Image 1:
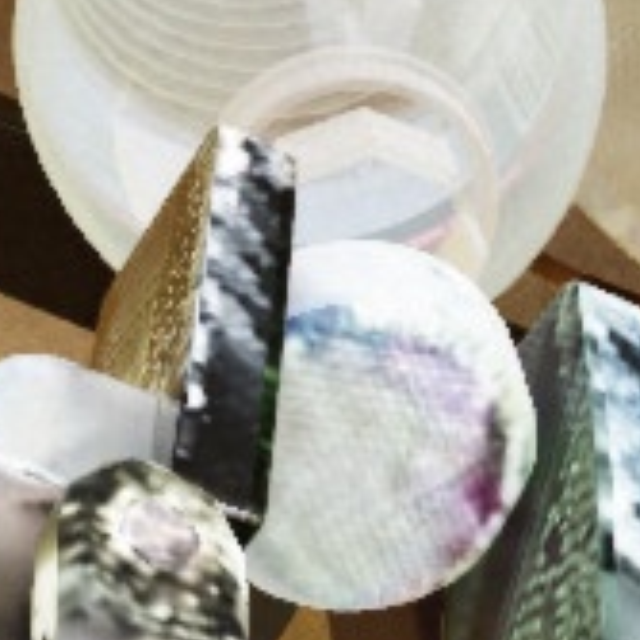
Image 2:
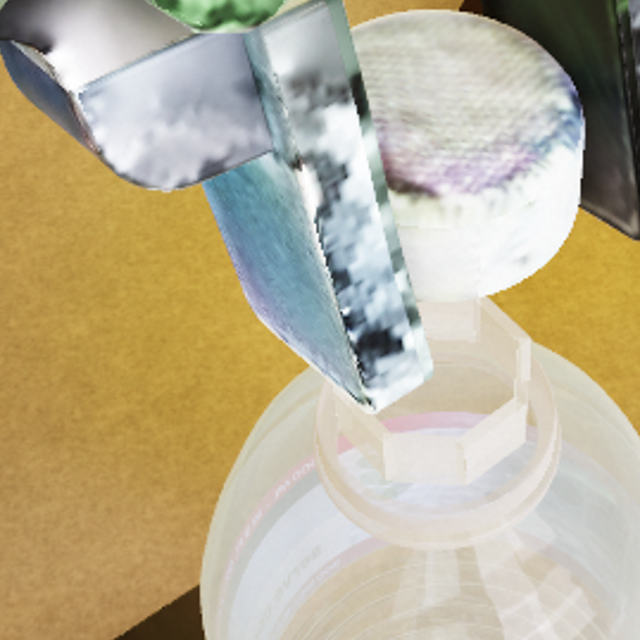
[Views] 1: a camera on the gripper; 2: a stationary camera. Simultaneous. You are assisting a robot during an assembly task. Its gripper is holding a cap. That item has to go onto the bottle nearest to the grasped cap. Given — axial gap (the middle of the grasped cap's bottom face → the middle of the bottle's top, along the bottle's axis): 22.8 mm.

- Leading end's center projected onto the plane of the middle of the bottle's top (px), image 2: [440, 331]

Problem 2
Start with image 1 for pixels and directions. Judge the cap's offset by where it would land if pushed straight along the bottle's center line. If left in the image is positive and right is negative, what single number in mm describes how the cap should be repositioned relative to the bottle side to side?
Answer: -4 mm

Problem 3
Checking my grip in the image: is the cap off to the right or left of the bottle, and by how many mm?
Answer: Left, 4 mm
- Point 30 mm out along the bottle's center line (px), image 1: [413, 428]
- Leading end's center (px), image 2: [434, 188]
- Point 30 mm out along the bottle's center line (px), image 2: [423, 169]

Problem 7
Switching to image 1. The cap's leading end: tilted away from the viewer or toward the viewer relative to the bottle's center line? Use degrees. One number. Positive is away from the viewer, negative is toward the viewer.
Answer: 1
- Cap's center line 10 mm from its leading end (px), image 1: [361, 461]
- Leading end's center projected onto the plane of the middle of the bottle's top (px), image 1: [319, 267]
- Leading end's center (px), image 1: [347, 396]
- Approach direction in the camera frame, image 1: [-0.12, -0.37, 0.92]
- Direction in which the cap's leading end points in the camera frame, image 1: [-0.11, -0.34, 0.93]
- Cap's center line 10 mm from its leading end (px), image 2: [434, 111]
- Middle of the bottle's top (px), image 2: [433, 364]
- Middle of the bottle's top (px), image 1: [367, 254]
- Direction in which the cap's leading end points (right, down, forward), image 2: [-0.04, 0.55, 0.83]
